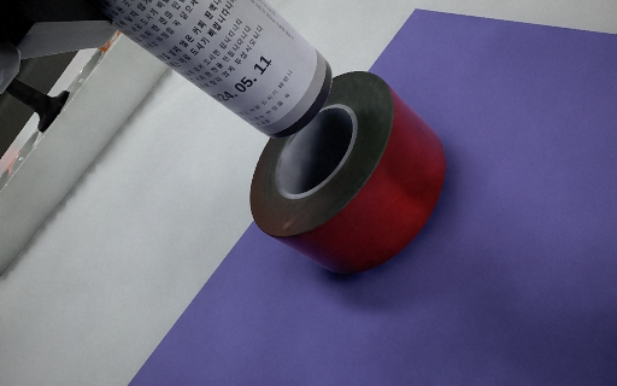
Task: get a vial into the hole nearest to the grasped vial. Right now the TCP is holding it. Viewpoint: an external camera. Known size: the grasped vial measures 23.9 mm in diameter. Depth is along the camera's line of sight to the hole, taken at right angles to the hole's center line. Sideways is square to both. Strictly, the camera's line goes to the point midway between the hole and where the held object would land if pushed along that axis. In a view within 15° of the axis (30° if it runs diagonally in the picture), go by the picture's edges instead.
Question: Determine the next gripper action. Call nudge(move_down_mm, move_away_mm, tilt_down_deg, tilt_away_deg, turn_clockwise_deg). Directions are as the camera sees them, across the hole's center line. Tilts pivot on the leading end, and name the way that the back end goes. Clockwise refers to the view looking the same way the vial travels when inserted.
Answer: nudge(7.5, 2.8, -1, 5, 0)
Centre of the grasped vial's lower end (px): (297, 99)
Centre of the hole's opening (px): (313, 150)
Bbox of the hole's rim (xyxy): [278, 108, 352, 193]
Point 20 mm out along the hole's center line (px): (259, 107)
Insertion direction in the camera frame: [0.67, 0.48, 0.57]
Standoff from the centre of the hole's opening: 14.6 mm
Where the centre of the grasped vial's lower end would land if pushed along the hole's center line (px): (335, 131)
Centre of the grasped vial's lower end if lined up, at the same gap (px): (275, 119)
